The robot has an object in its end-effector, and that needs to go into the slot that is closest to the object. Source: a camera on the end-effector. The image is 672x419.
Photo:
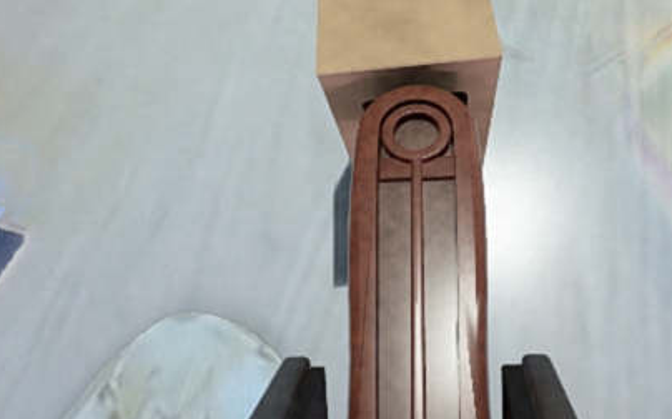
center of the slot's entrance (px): (415, 107)
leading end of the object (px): (416, 95)
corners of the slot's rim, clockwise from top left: (361, 101), (468, 90), (466, 112), (367, 122)
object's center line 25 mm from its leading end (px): (417, 182)
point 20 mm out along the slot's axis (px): (422, 172)
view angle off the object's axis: 50°
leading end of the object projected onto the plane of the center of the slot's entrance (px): (415, 80)
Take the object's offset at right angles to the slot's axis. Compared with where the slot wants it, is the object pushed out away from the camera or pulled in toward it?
Pulled in
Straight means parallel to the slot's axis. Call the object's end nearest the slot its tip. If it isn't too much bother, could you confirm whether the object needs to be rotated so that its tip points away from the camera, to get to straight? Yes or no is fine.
No
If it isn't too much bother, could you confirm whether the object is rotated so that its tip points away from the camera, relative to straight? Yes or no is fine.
Yes
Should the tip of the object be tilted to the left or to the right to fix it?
The tip should be tilted to the left.
